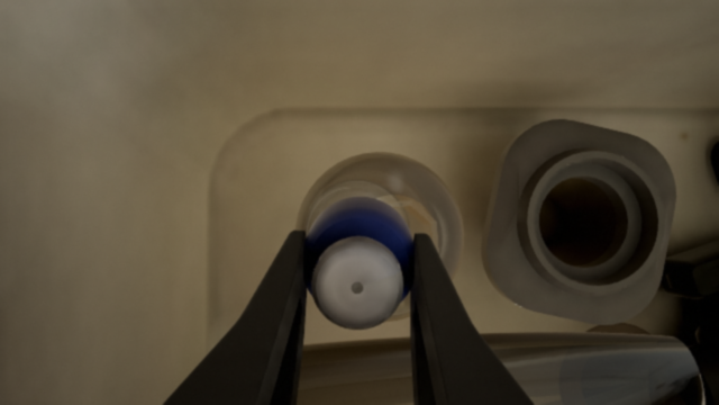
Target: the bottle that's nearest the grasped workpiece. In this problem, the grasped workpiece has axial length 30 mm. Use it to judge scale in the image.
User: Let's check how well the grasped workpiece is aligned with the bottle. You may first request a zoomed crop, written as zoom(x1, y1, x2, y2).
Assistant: zoom(250, 110, 530, 390)
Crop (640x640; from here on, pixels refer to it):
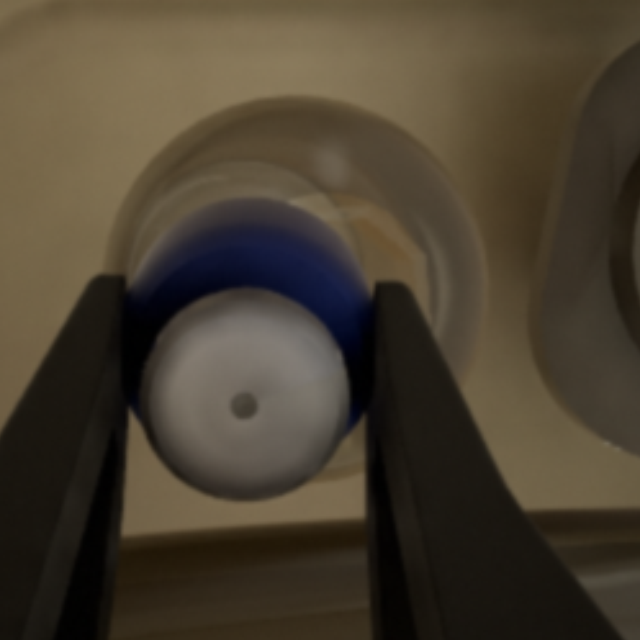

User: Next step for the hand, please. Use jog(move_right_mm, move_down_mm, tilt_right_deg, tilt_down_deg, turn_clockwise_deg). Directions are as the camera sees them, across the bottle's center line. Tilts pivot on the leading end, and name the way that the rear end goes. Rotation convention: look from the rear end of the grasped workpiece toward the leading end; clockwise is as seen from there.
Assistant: jog(10.3, -2.2, 5, -13, 0)

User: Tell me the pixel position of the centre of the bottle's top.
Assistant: (341, 296)

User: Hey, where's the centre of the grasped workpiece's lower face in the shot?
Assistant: (250, 317)

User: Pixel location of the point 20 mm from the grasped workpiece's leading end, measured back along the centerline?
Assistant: (246, 372)

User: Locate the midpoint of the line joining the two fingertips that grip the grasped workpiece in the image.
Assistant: (249, 311)

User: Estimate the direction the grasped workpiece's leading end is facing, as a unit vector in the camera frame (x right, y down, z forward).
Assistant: [0.02, -0.18, 0.98]

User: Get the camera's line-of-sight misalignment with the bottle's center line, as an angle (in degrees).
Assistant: 7

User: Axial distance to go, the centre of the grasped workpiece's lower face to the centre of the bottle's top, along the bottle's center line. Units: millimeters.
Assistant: Hard to tell when looking along the axis: probably 0 to 9 mm. A look from the side would help.

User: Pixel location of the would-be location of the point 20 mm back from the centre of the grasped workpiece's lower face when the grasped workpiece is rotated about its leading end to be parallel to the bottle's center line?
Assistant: (263, 325)

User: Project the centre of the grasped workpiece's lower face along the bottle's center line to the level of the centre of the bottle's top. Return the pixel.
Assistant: (248, 316)
